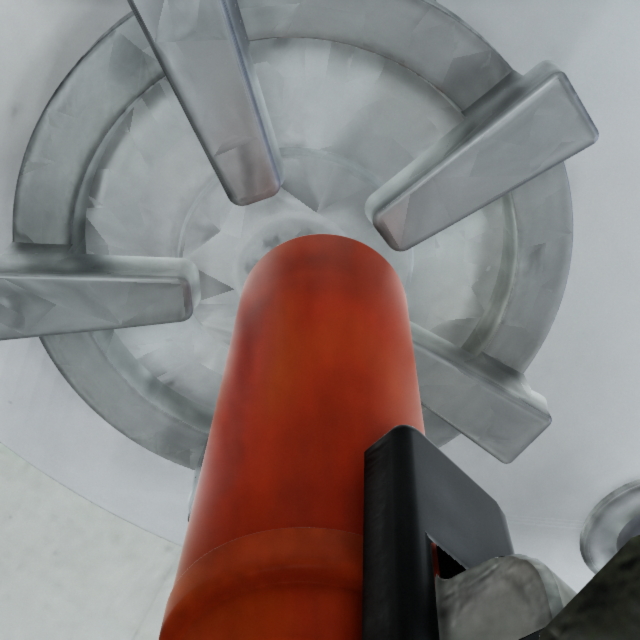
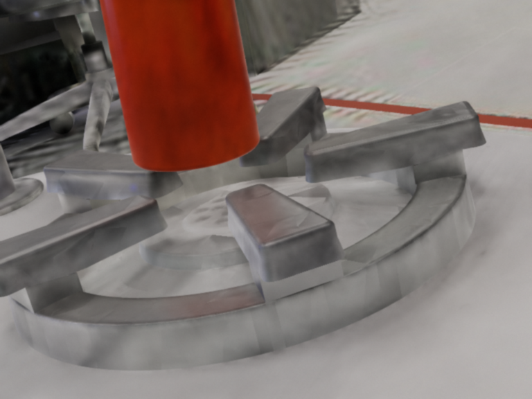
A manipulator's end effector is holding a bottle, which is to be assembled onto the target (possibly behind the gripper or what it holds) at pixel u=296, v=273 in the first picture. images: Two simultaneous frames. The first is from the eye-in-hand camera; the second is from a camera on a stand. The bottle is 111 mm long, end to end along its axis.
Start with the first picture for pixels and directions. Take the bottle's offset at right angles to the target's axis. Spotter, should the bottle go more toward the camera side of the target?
Yes
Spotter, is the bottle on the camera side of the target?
No
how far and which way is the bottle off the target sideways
5.8 mm right
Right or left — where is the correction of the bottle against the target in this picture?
Left
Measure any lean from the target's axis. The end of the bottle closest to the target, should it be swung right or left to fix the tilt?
It should be swung left.
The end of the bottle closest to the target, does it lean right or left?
It leans right.
